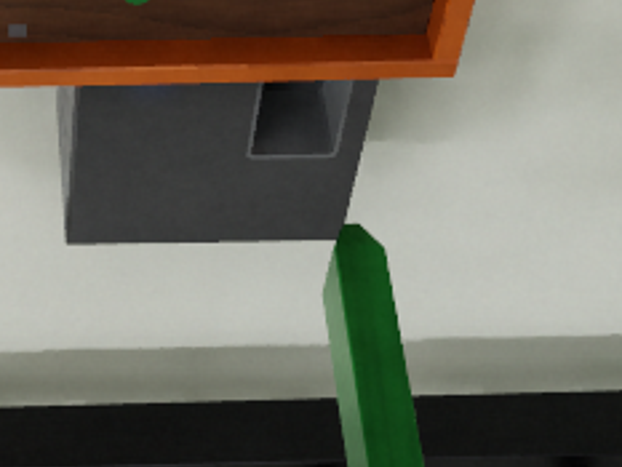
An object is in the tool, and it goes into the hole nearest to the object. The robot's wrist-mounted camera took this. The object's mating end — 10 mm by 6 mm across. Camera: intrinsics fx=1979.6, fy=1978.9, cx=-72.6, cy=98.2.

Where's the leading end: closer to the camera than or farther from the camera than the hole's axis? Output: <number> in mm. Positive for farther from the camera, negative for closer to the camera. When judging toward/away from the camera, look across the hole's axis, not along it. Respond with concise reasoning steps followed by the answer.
Leading end at [347, 236], hole at [299, 118]
Gap along the axis ≈ 20.9 mm
Pushed straight in, it lands at [323, 102]
Its miss has a component of 11.7 px closer to the camera
Scale that way ≈ 4.98 px/mm
Offset = 11.7 / 4.98 = 2.3 mm
So: -2.3

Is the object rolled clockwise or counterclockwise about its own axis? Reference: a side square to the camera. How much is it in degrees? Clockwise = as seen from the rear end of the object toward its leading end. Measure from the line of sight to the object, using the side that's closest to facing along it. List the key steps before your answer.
Across its leading end, its midline runs from [333, 236] to [360, 236]
Square to the camera, that would run from [333, 238] to [360, 234]
So it's rolled about 14° clockwise
So: Clockwise, 14 deg

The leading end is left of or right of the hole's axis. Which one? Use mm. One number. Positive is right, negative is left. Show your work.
Leading end at [347, 236], hole at [299, 118]
Gap along the axis ≈ 20.9 mm
Pushed straight in, it lands at [323, 102]
Its miss has a component of 26.7 px right
Scale that way ≈ 8.05 px/mm
Offset = 26.7 / 8.05 = 3.3 mm
So: 3.3

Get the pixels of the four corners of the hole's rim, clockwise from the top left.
[263, 81], [349, 80], [333, 154], [250, 155]

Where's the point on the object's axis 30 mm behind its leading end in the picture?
[384, 459]

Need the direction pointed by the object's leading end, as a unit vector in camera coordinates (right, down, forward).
[0.00, -0.77, 0.64]

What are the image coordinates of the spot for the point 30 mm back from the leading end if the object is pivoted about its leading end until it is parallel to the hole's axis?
[386, 458]

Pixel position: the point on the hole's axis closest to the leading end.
[321, 252]
